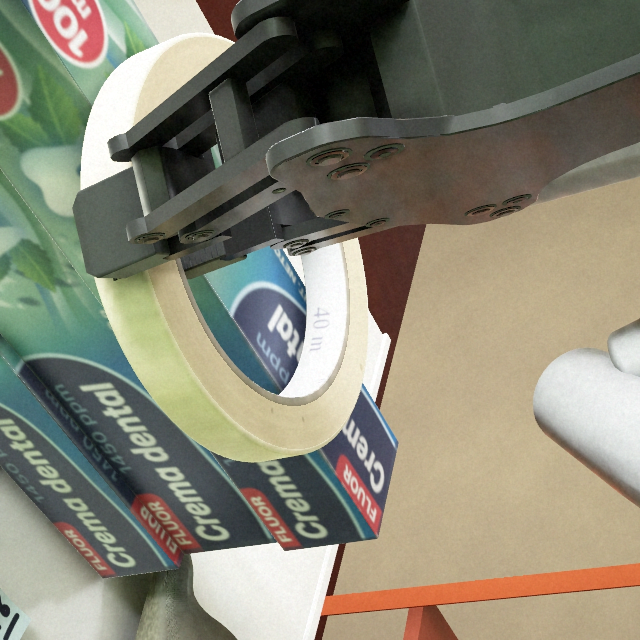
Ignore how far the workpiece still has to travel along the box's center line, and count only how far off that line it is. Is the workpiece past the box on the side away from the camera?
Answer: No
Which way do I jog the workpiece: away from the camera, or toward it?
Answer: away
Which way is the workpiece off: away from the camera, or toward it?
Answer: toward
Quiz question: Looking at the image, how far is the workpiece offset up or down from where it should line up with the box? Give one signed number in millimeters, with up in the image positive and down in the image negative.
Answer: +3.7 mm
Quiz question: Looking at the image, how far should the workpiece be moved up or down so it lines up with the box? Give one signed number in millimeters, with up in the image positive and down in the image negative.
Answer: -3.7 mm
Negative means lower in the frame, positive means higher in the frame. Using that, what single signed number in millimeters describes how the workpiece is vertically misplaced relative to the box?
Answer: +3.7 mm
